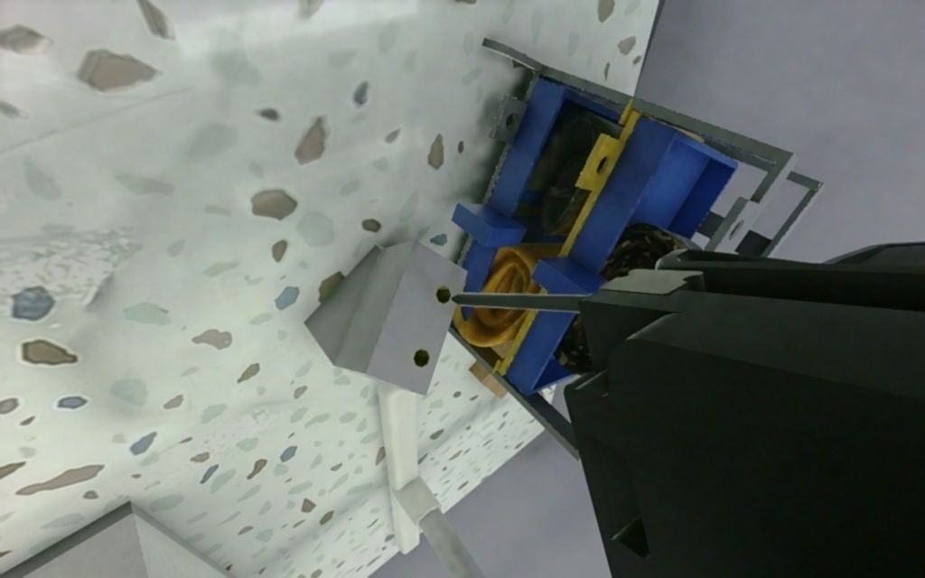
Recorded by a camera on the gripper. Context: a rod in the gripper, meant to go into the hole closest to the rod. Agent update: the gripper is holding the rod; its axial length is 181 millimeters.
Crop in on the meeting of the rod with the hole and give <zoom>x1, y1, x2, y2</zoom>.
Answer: <zoom>400, 250, 500, 350</zoom>
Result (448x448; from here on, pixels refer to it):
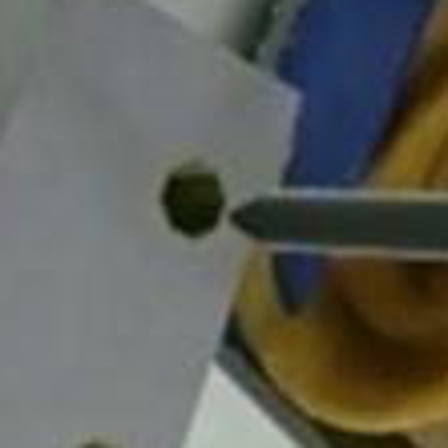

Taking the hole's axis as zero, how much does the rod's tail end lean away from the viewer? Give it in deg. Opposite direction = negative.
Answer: 1

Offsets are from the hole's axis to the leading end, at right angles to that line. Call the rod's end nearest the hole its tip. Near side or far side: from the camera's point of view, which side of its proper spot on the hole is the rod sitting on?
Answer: Near side

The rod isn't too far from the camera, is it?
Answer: No, it isn't.

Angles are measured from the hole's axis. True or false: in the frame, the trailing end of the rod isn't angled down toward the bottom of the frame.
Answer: False
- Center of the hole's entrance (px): (193, 199)
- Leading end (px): (233, 218)
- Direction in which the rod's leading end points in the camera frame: [-0.62, 0.00, 0.79]
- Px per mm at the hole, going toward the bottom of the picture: 8.3
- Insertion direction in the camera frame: [-0.60, 0.05, 0.80]
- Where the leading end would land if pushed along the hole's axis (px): (172, 221)
